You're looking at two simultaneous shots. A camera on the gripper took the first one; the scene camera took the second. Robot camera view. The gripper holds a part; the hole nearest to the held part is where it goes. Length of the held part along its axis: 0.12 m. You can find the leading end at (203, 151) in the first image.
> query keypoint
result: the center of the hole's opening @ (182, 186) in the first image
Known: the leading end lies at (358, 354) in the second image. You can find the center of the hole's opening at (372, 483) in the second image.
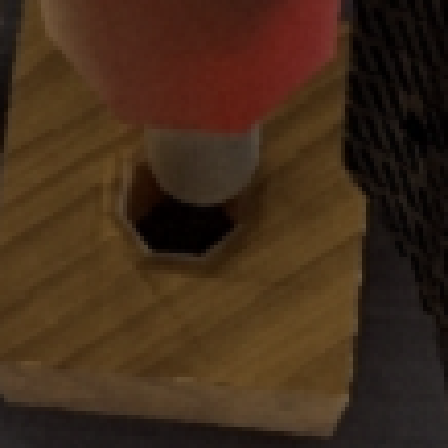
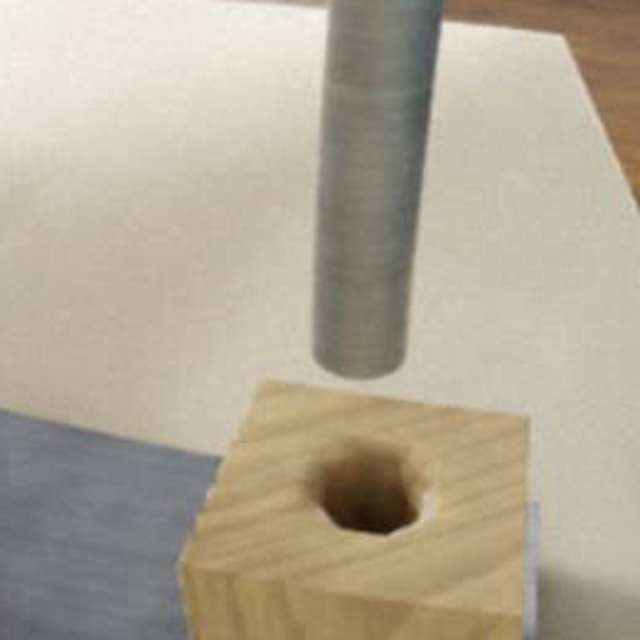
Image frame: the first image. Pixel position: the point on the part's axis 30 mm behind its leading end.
(198, 37)
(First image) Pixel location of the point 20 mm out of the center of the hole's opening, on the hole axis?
(180, 139)
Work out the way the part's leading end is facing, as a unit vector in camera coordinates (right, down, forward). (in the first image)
[-0.01, 0.44, 0.90]
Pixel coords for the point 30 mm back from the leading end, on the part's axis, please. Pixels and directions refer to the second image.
(384, 23)
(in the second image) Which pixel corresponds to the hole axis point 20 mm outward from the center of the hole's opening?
(380, 305)
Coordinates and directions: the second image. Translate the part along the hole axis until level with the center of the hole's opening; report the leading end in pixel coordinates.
(354, 483)
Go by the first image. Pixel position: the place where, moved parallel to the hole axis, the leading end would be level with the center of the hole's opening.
(204, 185)
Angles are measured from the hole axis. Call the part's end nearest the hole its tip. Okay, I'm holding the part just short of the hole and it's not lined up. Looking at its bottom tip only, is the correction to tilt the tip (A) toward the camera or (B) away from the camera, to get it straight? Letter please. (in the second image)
A
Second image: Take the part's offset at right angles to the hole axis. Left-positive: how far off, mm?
1.8 mm
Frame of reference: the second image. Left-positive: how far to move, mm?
-1.8 mm
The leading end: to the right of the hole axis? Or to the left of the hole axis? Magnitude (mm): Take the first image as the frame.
Right, 1.8 mm
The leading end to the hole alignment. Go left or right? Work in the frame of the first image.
Left
